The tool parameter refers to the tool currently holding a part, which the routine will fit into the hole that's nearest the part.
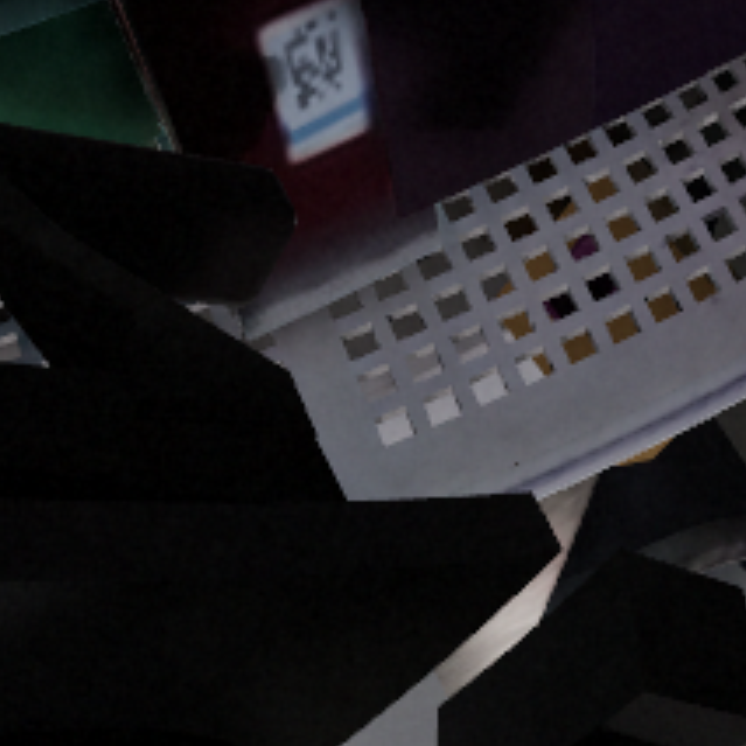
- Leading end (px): [269, 240]
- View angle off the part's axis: 57 degrees
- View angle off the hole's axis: 26 degrees
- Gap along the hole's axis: 154 mm
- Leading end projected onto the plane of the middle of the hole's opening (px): [619, 287]
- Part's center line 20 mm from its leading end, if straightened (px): [188, 228]
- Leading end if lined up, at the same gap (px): [223, 233]
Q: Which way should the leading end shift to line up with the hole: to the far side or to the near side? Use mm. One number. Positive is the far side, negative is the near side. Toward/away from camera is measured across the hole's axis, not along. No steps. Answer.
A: 12
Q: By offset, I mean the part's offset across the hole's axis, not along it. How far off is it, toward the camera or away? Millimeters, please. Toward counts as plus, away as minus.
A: +12 mm
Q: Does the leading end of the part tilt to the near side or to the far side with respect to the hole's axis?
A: Near side
